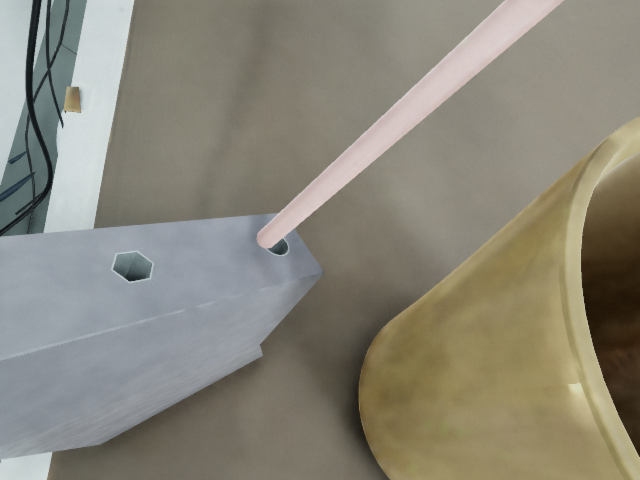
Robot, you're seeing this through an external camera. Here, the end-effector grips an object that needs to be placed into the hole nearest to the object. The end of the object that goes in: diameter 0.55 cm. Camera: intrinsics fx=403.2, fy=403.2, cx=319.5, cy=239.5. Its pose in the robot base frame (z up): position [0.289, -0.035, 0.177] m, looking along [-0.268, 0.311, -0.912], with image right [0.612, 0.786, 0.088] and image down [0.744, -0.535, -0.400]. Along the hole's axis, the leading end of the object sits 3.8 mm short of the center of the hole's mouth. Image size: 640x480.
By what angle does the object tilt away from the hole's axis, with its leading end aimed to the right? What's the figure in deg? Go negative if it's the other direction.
-10
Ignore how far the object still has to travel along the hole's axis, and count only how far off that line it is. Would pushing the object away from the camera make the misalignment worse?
No
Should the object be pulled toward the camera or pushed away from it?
pushed
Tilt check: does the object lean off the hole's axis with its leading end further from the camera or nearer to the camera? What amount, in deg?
Further, 4°
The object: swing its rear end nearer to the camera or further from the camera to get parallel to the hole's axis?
Further
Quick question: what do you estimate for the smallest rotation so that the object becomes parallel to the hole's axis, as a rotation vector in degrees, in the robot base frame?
[0, -8, 6]
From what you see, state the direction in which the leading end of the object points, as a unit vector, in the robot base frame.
[-0.18, -0.58, -0.80]
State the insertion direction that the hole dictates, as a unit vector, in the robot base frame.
[0.00, -0.58, -0.81]
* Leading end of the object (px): (262, 242)
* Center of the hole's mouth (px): (275, 243)
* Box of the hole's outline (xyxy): [262, 232, 288, 254]
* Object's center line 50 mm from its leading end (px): (405, 114)
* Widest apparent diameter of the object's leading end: 20 px
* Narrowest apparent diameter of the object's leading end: 13 px
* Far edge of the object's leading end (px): (266, 236)
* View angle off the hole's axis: 51°
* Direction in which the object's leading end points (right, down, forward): [-0.63, 0.49, 0.60]
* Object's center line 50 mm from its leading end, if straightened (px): (376, 80)
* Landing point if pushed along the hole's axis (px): (256, 251)
